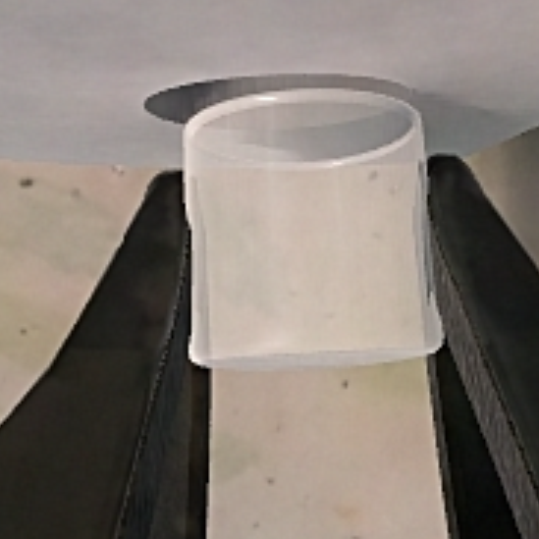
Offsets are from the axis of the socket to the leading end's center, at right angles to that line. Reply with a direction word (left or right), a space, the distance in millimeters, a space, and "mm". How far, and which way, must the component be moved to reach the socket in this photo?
left 2.5 mm
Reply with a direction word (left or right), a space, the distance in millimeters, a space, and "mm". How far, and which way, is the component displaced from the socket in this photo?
right 2.5 mm
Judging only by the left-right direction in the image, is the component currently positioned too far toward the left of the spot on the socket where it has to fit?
No
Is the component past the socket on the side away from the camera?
Yes
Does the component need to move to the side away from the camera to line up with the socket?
No
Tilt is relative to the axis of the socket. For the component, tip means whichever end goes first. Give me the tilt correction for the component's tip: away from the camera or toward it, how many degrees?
Toward the camera, 9°
